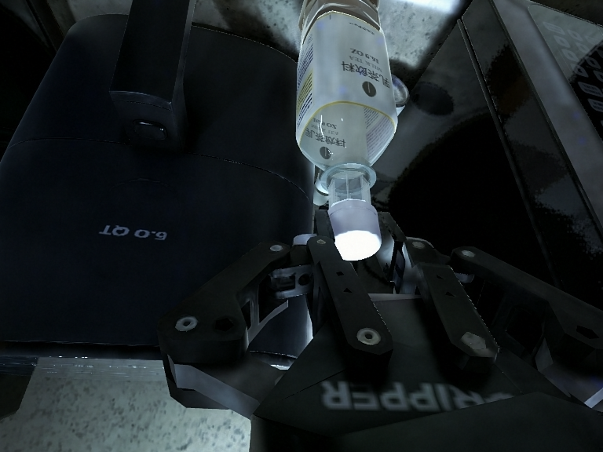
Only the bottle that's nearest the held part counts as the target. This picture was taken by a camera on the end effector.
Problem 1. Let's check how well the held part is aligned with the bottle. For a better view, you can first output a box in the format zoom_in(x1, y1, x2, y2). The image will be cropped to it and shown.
zoom_in(310, 170, 410, 270)
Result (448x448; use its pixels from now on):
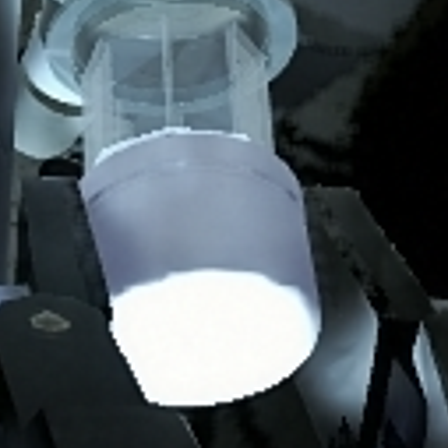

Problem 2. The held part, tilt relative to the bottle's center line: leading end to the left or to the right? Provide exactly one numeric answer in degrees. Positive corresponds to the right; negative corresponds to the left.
-3

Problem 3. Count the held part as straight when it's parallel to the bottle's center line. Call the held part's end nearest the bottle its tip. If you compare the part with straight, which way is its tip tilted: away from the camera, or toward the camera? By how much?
Away from the camera, 12 degrees

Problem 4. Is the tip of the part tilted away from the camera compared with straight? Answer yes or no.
yes
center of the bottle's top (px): x=178, y=176
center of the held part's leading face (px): x=182, y=213
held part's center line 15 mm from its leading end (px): x=194, y=310
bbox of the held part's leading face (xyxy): [65, 131, 300, 284]
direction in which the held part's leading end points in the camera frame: [0.01, -0.78, 0.63]
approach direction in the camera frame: [0.02, -0.89, 0.45]
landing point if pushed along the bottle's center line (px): x=180, y=175
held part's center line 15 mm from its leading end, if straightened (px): x=189, y=323
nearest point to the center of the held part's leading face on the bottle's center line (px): x=180, y=214
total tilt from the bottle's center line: 12°
